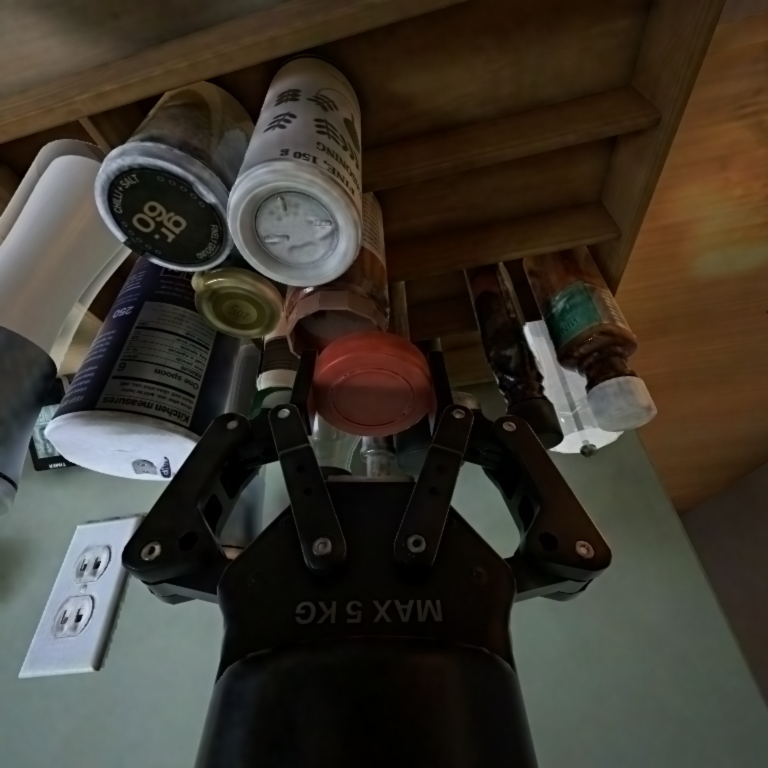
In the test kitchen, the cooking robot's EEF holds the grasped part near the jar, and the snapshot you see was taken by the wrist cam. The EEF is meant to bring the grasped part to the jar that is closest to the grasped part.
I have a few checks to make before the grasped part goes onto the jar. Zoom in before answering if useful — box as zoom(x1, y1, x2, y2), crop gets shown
zoom(230, 190, 510, 470)
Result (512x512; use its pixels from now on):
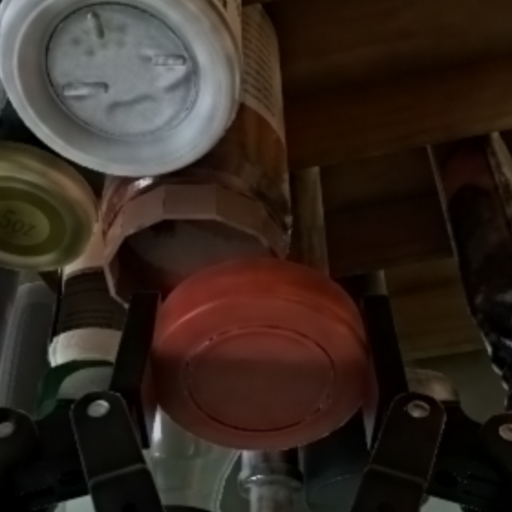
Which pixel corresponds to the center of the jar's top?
x=195, y=279
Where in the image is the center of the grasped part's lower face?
x=259, y=343
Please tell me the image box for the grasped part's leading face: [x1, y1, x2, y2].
[153, 257, 364, 413]
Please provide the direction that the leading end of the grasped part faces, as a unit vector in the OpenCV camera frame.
[-0.03, -0.69, 0.73]
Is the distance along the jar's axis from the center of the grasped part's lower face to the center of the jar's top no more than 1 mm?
no
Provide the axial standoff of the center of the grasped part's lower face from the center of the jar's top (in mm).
18 mm
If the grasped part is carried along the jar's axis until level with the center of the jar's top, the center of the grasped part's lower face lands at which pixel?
x=258, y=291
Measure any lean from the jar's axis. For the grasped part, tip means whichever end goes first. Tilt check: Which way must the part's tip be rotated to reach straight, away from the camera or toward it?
The tip must be rotated 12° toward the camera.
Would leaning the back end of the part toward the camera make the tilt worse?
Yes
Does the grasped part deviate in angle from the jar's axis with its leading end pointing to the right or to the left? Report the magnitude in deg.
right, 1°
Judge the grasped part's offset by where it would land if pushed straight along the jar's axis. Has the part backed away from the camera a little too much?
Yes
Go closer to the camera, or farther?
Closer.
